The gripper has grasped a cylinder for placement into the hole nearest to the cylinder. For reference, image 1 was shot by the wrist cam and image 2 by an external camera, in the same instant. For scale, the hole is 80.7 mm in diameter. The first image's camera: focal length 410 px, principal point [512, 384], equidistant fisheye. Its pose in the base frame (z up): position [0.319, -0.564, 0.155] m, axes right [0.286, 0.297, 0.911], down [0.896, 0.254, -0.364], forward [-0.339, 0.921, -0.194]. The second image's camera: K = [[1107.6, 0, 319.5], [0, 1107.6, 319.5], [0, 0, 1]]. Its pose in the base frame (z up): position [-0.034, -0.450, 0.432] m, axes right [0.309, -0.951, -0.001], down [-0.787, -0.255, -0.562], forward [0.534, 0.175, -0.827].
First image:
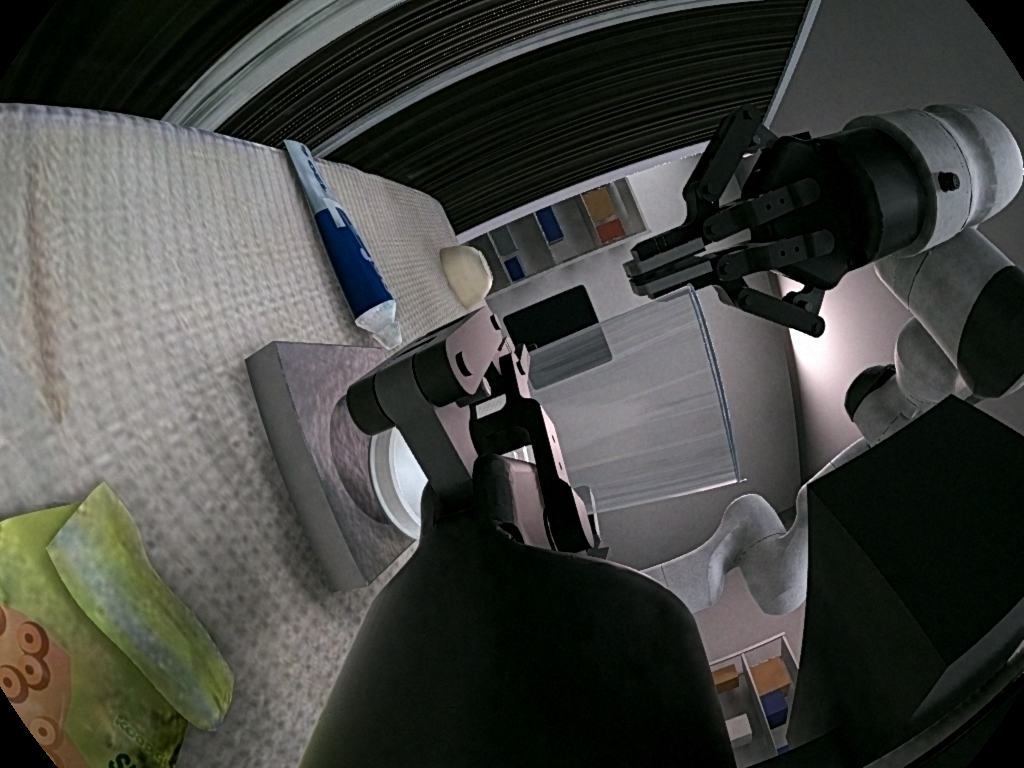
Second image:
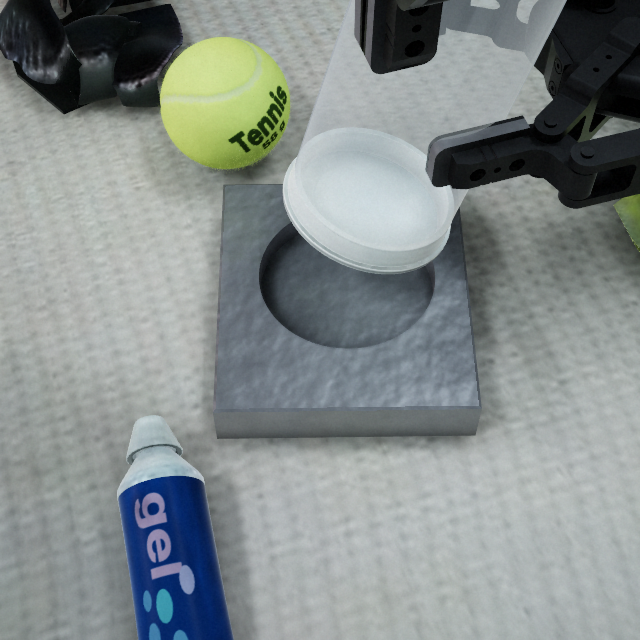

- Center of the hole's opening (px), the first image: [376, 456]
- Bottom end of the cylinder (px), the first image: [422, 469]
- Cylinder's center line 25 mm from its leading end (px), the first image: [459, 461]
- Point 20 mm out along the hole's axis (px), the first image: [404, 446]
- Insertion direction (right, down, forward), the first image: [-0.91, 0.36, 0.19]
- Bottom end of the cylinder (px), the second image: [366, 207]
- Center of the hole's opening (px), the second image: [347, 274]
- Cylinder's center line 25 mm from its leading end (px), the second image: [383, 167]
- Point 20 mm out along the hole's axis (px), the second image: [347, 247]
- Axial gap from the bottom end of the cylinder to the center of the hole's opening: 30 mm
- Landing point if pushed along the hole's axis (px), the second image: [364, 248]
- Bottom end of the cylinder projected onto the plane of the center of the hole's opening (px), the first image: [379, 484]
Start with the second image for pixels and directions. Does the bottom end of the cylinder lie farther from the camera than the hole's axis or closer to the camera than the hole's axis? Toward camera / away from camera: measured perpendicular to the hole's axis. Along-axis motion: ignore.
Farther
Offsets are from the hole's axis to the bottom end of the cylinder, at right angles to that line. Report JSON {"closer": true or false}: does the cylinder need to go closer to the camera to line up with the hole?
{"closer": true}
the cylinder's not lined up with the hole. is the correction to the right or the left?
to the left
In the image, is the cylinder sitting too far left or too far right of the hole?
Right
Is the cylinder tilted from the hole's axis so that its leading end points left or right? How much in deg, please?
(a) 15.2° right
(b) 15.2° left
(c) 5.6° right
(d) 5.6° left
b
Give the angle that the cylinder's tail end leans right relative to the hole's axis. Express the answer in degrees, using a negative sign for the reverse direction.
15.2
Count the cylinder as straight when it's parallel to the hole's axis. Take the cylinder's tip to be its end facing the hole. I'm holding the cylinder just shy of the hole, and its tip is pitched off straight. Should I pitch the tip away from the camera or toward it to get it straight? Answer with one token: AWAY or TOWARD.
AWAY
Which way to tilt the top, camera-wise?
Toward the camera.
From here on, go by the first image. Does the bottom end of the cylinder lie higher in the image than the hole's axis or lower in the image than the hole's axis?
Lower
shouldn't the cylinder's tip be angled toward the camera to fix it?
yes
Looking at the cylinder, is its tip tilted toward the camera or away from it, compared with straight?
away
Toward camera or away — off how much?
8 mm toward the camera.
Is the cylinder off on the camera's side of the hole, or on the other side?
the camera's side
